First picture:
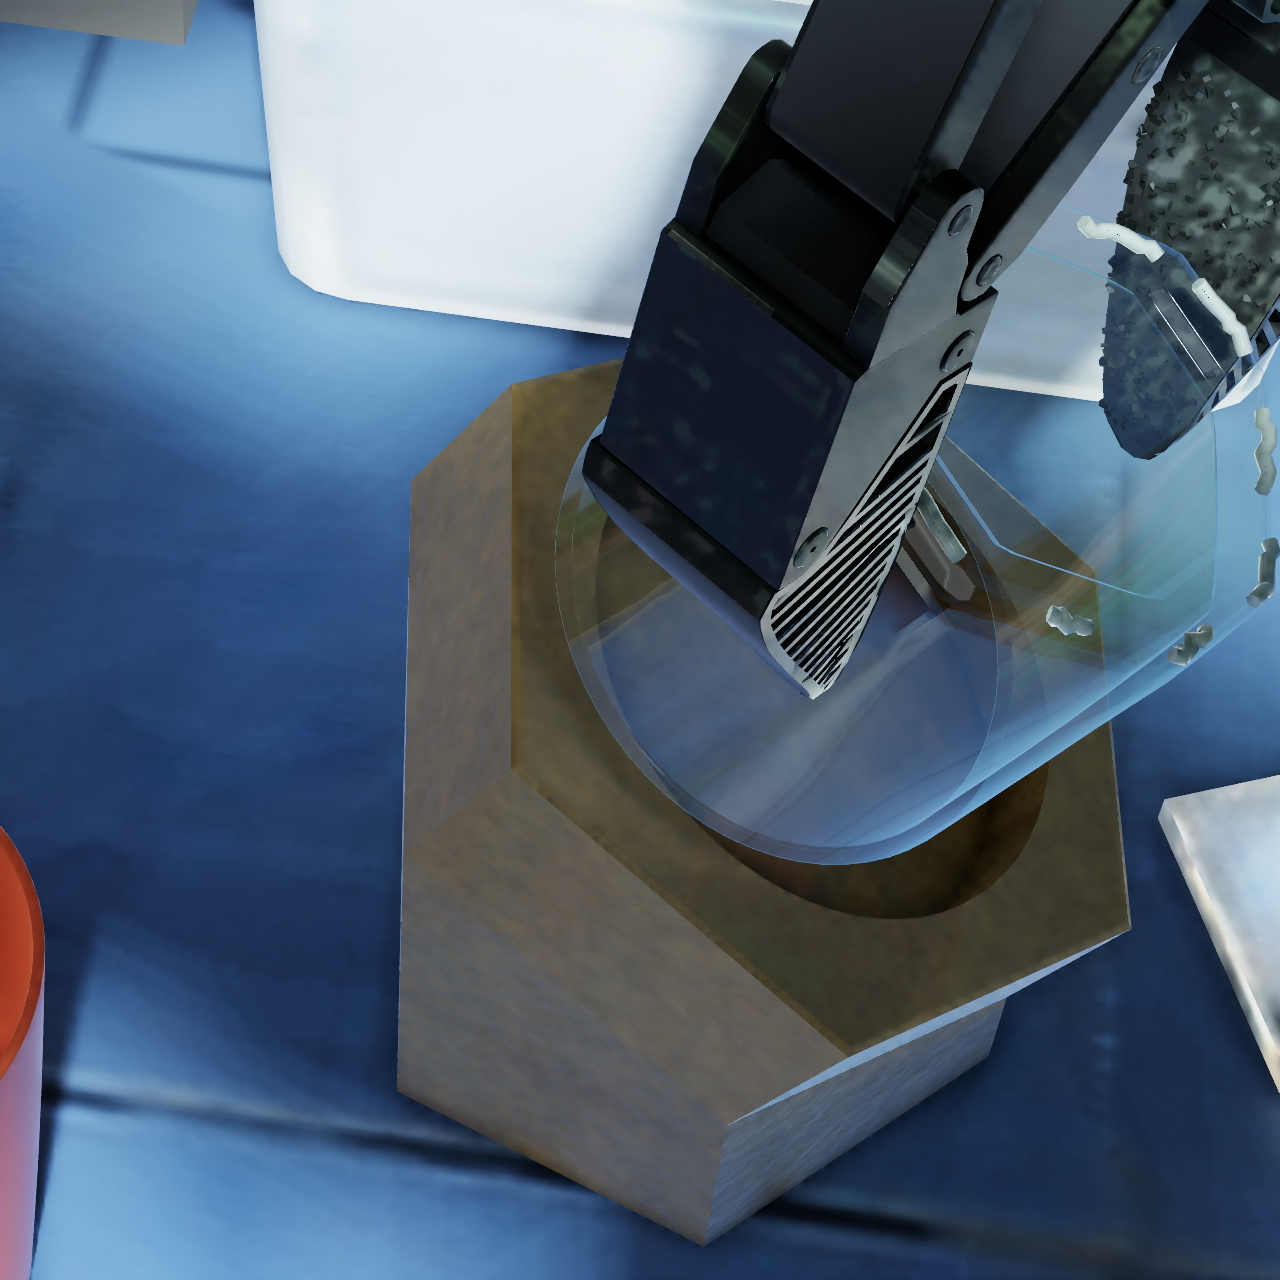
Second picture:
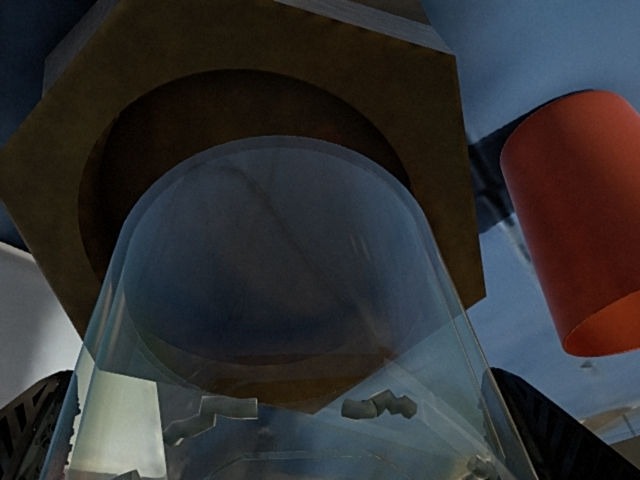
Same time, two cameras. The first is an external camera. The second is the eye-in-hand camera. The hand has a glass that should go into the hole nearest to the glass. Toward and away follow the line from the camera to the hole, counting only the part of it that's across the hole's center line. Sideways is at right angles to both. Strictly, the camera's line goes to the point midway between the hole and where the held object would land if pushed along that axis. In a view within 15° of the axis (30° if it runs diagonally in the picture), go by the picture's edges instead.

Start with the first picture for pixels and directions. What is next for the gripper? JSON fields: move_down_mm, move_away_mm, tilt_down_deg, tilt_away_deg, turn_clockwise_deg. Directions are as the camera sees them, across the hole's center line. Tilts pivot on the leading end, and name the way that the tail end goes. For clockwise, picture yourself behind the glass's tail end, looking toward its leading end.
{"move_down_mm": 9.1, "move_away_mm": 7.5, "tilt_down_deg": -2, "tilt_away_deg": 6, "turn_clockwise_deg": 0}
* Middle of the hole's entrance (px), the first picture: [830, 660]
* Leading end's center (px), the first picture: [790, 609]
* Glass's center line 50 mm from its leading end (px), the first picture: [996, 470]
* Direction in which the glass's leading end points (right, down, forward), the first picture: [-0.48, 0.34, 0.81]
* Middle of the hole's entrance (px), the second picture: [249, 238]
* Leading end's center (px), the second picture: [279, 290]
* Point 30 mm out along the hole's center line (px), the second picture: [231, 319]
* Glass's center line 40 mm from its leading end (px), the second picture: [287, 420]
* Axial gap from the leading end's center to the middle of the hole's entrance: 7.1 mm
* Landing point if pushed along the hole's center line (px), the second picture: [281, 272]
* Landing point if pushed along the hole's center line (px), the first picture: [761, 631]
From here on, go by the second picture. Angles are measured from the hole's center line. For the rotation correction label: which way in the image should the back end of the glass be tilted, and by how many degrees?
Left, 5.5°
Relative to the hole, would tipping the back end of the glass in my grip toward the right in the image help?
No
